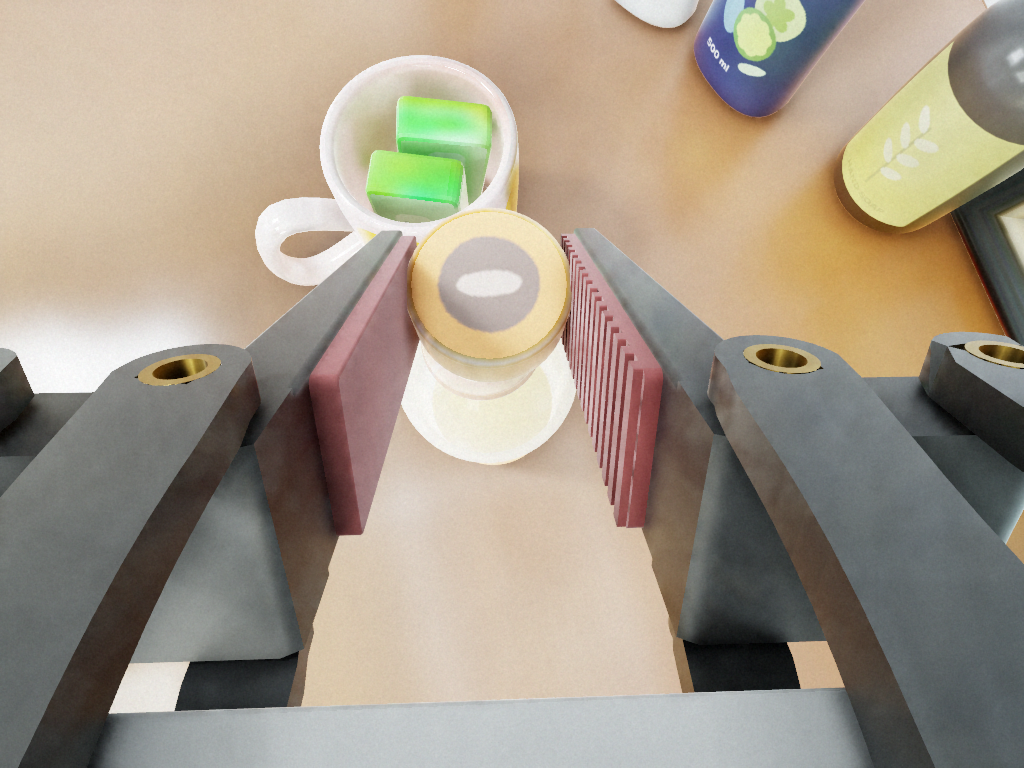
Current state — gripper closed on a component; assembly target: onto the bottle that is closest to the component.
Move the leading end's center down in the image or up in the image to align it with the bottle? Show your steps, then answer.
Leading end at (490, 307), bottle at (481, 335)
Gap along the axis ≈ 36.6 mm
Pushed straight on, it lands at (493, 345)
Its miss has a component of 10.7 px down in the image
Scale that way ≈ 3.54 px/mm
Offset = 10.7 / 3.54 = 3.0 mm
Answer: Up
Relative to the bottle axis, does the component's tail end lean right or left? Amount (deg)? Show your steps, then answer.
Leading end at (490, 307)
10 mm back along its center line: (489, 290)
If it were straight, that would be at (488, 292)
The difference has a component of 0.6 px right
At about 5.17 px/mm, that's 0.6 / 5.17 = 0.1 mm
Its tail end leans asin(0.1 / 10) = 1° that way, so its leading end points left
Answer: 1° right
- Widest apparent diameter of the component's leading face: 154 px
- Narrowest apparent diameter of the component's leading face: 146 px
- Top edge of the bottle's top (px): (481, 277)
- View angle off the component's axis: 19°
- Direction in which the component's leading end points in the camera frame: [-0.03, 0.20, 0.98]
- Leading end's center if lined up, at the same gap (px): (474, 293)
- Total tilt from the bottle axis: 3°
